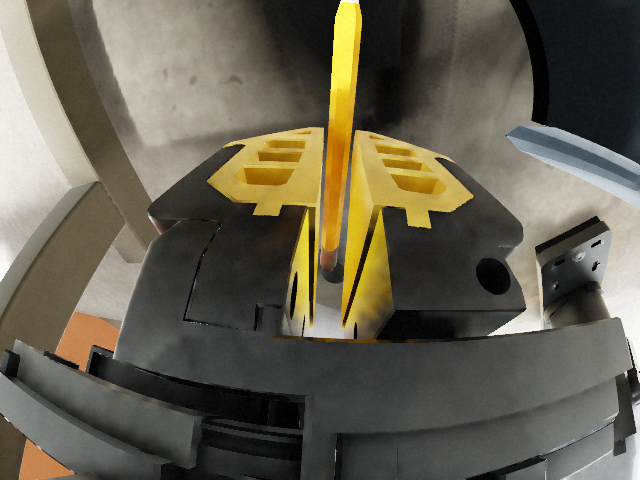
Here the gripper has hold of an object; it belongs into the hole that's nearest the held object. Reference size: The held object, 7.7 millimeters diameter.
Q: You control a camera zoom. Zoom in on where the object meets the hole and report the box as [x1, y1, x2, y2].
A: [260, 210, 360, 310]
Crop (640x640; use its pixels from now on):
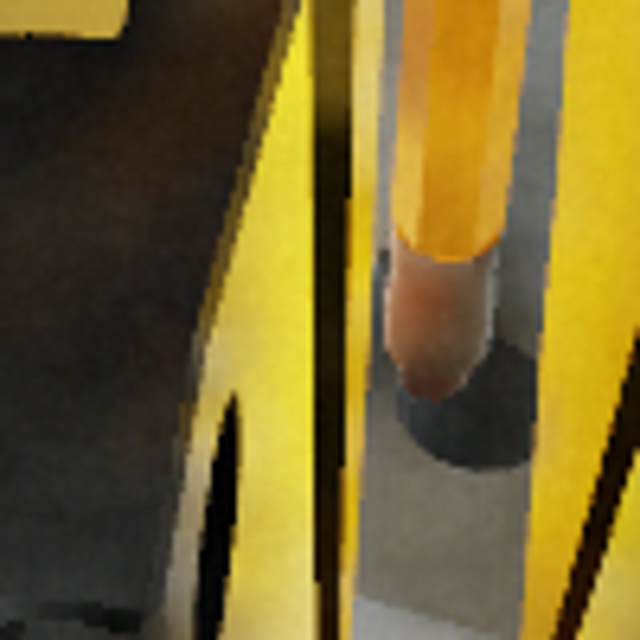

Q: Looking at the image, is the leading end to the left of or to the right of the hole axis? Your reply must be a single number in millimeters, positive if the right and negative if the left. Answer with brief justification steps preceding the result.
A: Leading end at x=432, y=375, hole at x=478, y=402
Gap along the axis ≈ 0.2 mm
Pushed straight in, it lands at x=432, y=377
Its miss has a component of 50.1 px to the left
Scale that way ≈ 13.3 px/mm
Offset = 50.1 / 13.3 = 3.8 mm
So: -3.8

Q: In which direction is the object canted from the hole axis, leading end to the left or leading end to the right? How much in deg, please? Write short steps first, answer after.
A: Leading end at x=432, y=375
30 mm back along its center line: x=461, y=62
If it were straight, that would be at x=486, y=87
The difference has a component of 29.9 px to the left
At about 15.73 px/mm, that's 29.9 / 15.73 = 1.9 mm
Its back end leans asin(1.9 / 30) = 4° that way, so its leading end points to the right
So: 4° right

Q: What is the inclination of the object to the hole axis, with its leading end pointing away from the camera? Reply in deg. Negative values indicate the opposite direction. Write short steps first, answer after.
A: Leading end at x=432, y=375
30 mm back along its center line: x=461, y=62
If it were straight, that would be at x=486, y=87
The difference has a component of 20.6 px further from the camera
At about 10.64 px/mm, that's 20.6 / 10.64 = 1.9 mm
Its back end leans asin(1.9 / 30) = 4° that way, so its leading end points nearer to the camera
So: -4
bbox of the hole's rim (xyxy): [395, 337, 559, 470]
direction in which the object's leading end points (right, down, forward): [-0.04, 0.74, 0.68]
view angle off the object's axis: 42°
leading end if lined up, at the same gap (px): x=478, y=400
